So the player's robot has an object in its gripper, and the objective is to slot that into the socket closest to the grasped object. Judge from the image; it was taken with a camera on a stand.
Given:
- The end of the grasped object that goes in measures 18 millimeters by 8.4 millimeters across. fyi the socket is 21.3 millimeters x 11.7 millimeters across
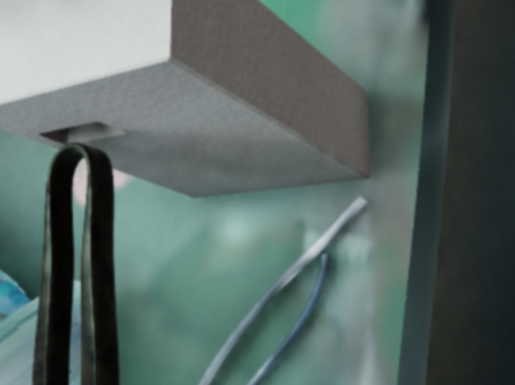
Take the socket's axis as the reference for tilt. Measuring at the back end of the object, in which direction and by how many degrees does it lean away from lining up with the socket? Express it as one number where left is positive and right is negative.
-2°
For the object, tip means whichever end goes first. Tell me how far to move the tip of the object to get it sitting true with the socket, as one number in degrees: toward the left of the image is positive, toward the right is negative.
-2°
